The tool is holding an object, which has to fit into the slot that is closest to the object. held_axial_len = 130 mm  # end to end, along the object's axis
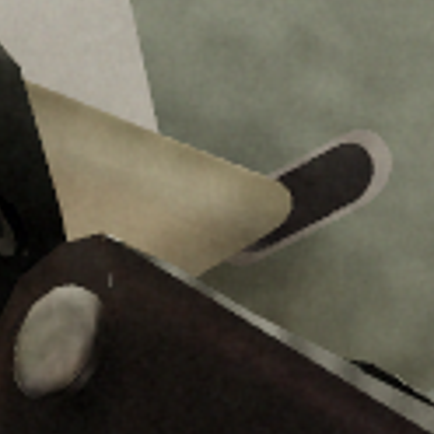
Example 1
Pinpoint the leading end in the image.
(234, 233)
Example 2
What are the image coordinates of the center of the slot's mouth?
(300, 197)
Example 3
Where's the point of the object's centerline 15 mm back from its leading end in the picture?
(127, 195)
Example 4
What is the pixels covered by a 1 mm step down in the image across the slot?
11.6
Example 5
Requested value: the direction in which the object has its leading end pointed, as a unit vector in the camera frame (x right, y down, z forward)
[0.59, 0.37, 0.71]
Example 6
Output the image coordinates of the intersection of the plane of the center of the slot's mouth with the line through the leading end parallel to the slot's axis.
(240, 238)
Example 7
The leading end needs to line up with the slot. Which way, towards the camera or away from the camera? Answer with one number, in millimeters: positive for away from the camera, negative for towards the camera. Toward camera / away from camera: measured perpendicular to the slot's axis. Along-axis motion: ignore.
-3.1
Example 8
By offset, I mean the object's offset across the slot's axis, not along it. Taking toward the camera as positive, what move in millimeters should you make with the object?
3.1 mm
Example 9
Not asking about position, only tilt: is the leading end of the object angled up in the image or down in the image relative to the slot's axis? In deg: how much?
8° up
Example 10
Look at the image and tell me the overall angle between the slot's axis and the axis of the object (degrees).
8
